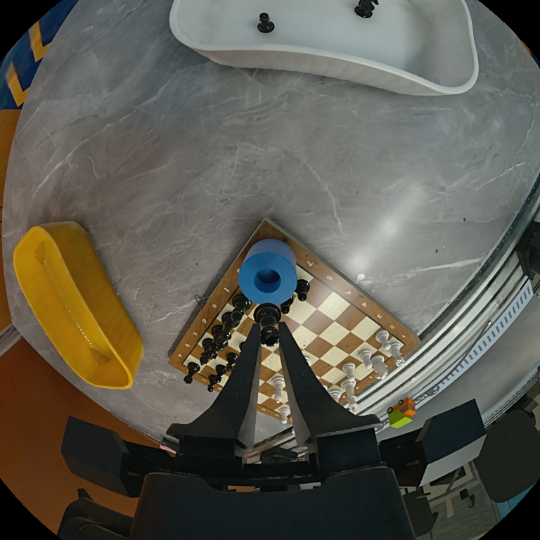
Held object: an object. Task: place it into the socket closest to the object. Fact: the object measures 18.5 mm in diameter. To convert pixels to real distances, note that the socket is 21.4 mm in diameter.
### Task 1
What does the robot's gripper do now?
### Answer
Tilt the object's rear end 8° left and 4° to the far side, pivoting on its leading end. Shift the object 4 mm left and 6 mm to the near side. Then slide it straight in.
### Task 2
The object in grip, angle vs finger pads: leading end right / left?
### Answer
Left
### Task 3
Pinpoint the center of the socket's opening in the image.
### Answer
(267, 281)
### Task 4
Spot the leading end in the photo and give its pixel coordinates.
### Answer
(267, 313)
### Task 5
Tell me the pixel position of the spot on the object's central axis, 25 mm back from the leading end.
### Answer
(269, 336)
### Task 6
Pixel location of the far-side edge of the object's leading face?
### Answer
(265, 325)
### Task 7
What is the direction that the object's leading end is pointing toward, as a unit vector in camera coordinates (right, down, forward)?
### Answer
[-0.06, -0.35, 0.93]
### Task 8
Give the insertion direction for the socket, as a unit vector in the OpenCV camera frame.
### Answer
[0.08, -0.40, 0.92]
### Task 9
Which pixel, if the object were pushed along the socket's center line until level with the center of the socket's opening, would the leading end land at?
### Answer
(271, 288)
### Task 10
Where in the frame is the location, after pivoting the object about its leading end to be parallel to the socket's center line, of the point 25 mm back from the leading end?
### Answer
(263, 338)
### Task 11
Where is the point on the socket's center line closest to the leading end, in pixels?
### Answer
(262, 305)
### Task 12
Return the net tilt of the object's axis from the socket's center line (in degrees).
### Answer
9°
